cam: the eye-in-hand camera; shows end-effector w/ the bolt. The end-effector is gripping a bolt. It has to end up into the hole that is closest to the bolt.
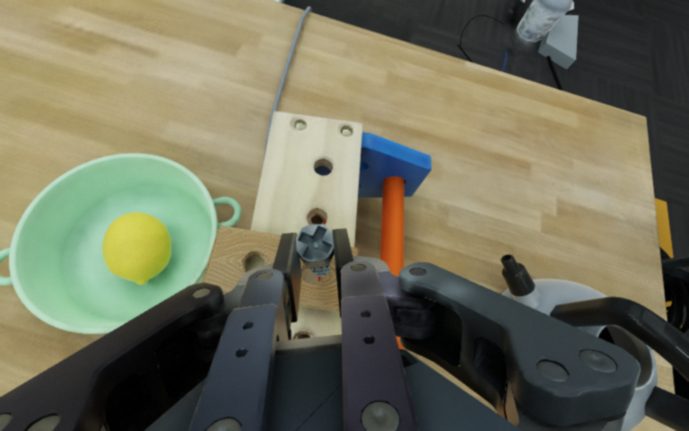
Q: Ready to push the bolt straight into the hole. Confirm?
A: No. Swing the bolt's top 6 degrees to the right, pivoting on its lower end. Shift the bolt 5 mm to the left. Then guide it straight in.
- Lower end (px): [321, 269]
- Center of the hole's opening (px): [312, 272]
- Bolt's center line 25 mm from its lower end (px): [318, 258]
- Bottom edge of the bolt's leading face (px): [320, 276]
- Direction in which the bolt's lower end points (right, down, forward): [-0.01, 0.38, 0.93]
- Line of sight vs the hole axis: 12 degrees
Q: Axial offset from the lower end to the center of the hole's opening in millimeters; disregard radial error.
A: Hard to tell from nearly end-on: roughly 0 to 18 mm. A side view would help.
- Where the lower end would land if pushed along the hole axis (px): [320, 273]
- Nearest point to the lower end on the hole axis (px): [313, 268]
